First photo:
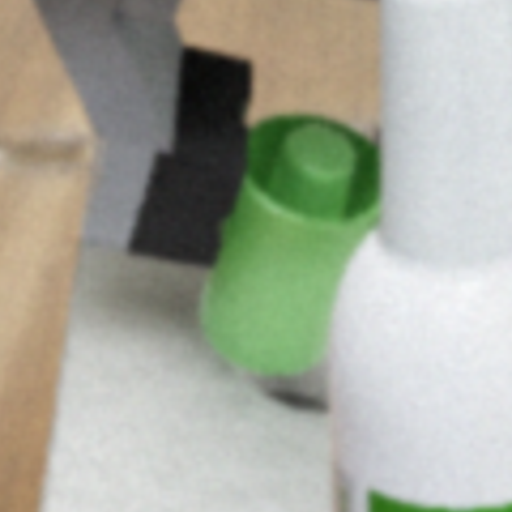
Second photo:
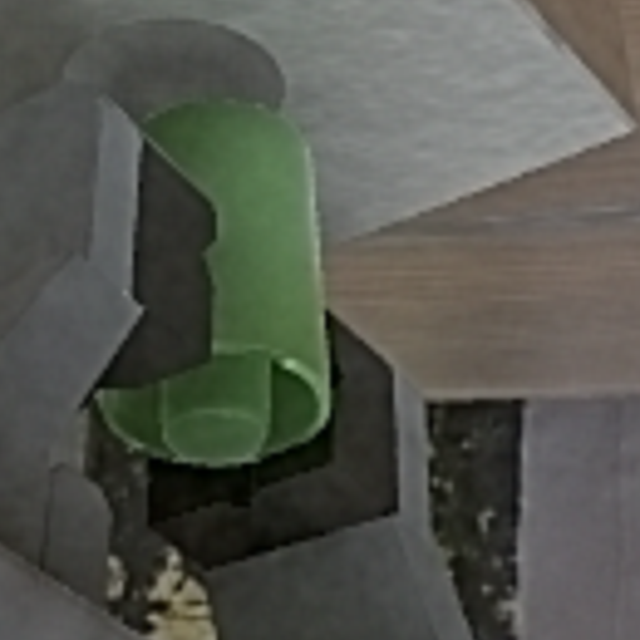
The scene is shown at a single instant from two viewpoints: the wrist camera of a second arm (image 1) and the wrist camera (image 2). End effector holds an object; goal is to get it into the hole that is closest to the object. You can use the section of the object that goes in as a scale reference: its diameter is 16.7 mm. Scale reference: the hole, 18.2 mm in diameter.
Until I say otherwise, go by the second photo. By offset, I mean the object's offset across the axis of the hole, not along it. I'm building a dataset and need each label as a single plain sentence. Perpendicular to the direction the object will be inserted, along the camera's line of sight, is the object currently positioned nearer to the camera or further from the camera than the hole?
It is positioned further from the camera.

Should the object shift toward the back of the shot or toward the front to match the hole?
Toward the front

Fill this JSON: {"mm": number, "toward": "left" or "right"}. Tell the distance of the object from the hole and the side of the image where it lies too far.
{"mm": 3.7, "toward": "right"}

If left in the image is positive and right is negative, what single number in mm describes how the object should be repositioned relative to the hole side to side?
+3.7 mm

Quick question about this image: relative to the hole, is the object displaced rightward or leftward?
It's displaced rightward.

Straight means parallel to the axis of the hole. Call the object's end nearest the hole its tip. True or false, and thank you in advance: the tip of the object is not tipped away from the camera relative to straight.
False
